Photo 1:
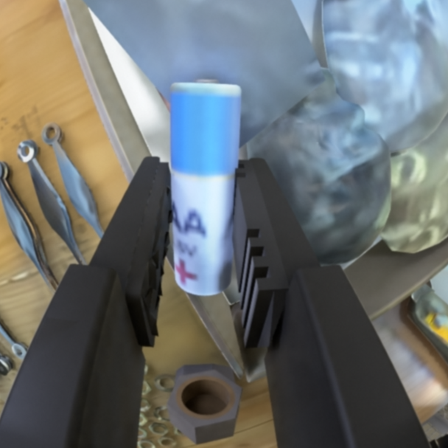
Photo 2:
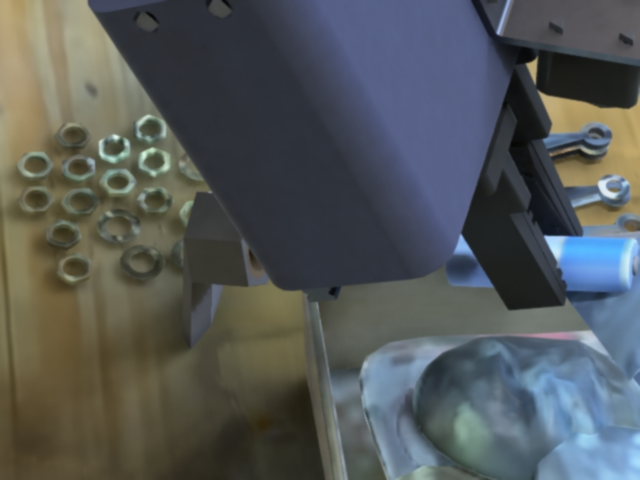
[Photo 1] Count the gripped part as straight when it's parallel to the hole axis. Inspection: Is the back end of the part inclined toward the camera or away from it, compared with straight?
The back end is inclined 3° toward the camera.
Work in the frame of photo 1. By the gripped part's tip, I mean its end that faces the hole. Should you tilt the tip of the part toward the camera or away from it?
toward
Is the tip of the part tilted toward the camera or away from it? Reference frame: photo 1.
away
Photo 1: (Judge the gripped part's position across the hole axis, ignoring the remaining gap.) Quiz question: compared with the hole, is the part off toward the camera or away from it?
Away from it
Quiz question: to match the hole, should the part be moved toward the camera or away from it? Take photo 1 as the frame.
Toward it
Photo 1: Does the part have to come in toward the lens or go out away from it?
in
